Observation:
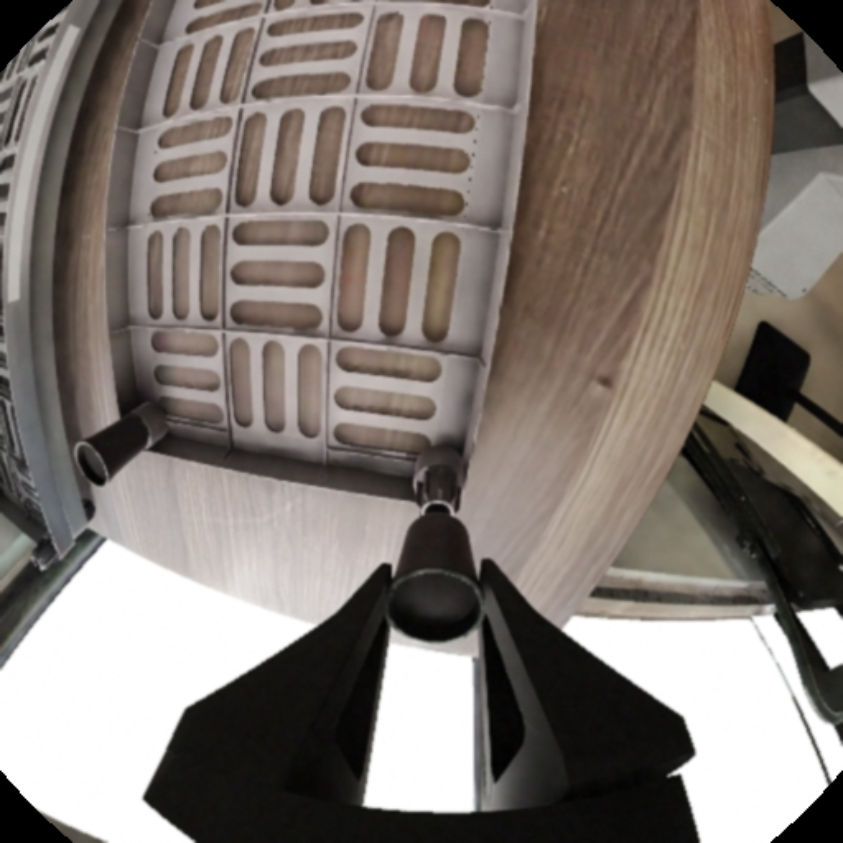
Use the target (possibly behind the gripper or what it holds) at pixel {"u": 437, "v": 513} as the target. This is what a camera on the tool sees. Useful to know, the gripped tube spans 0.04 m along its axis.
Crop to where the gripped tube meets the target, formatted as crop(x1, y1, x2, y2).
crop(290, 400, 550, 660)
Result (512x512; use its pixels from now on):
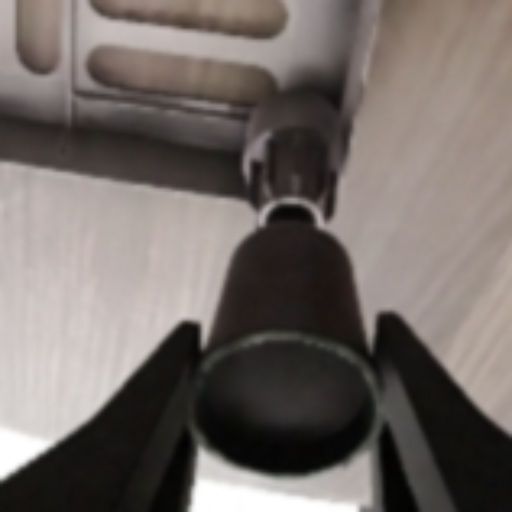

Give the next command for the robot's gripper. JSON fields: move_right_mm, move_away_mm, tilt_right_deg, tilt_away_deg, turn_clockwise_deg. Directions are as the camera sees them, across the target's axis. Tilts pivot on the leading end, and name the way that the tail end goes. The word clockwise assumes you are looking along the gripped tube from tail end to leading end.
{"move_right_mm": -0.4, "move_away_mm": 7.9, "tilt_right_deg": 0, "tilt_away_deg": 13, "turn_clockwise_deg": 0}

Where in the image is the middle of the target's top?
[290, 223]

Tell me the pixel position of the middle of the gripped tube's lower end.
[290, 273]

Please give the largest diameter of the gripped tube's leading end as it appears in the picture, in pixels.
124

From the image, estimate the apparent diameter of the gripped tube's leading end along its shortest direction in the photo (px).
106

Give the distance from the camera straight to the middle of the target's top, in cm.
16.1 cm

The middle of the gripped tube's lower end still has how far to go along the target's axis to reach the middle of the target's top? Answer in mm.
25 mm

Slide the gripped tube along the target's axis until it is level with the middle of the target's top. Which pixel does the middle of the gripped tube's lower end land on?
[293, 194]

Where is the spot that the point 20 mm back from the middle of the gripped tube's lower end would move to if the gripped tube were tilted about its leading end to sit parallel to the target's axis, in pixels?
[287, 353]
